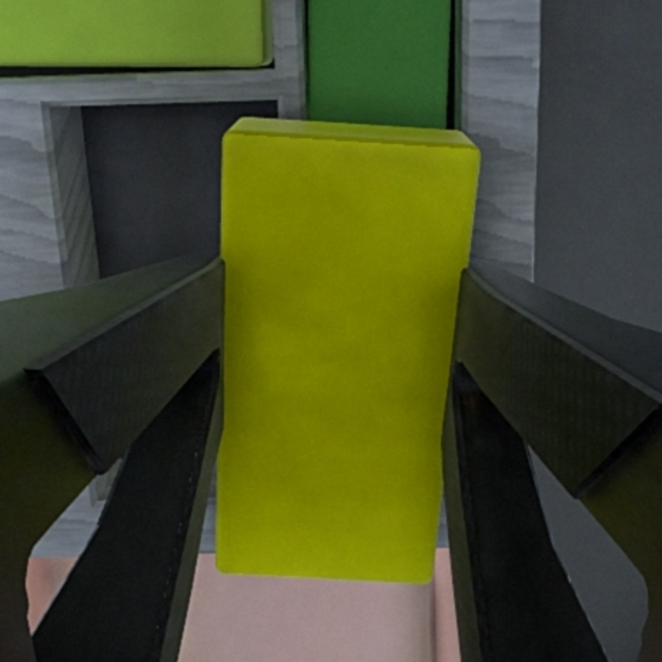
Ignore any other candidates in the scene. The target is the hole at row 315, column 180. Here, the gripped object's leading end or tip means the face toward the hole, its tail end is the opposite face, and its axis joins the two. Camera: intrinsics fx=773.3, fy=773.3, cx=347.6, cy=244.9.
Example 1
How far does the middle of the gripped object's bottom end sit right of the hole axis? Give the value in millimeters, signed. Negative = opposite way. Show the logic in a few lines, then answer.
Leading end at [337, 337], hole at [180, 315]
Gap along the axis ≈ 7.8 mm
Pushed straight in, it lands at [338, 318]
Its miss has a component of 150.8 px right
Scale that way ≈ 6.89 px/mm
Offset = 150.8 / 6.89 = 21.9 mm
=> +21.9
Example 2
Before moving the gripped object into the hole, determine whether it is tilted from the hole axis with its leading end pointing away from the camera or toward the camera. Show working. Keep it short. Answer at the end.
Leading end at [337, 337]
10 mm back along its center line: [337, 370]
If it were straight, that would be at [336, 366]
The difference has a component of 3.0 px away from the camera
At about 7.6 px/mm, that's 3.0 / 7.6 = 0.4 mm
Its tail end leans asin(0.4 / 10) = 2° that way, so its leading end points toward the camera
=> toward
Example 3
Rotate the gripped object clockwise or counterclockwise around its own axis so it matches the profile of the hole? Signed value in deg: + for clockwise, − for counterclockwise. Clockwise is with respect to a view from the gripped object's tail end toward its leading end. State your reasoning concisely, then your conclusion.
Across its leading end, its midline runs from [232, 331] to [443, 343]
Matched to the hole, that would run from [232, 340] to [443, 334]
So it's rolled about 5° clockwise
=> -5
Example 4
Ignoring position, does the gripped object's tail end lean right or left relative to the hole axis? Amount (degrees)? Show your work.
Leading end at [337, 337]
10 mm back along its center line: [337, 370]
If it were straight, that would be at [336, 366]
The difference has a component of 1.8 px right
At about 8.07 px/mm, that's 1.8 / 8.07 = 0.2 mm
Its tail end leans asin(0.2 / 10) = 1° that way, so its leading end points left
=> 1 degree right
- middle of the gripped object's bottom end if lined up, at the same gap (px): [167, 334]
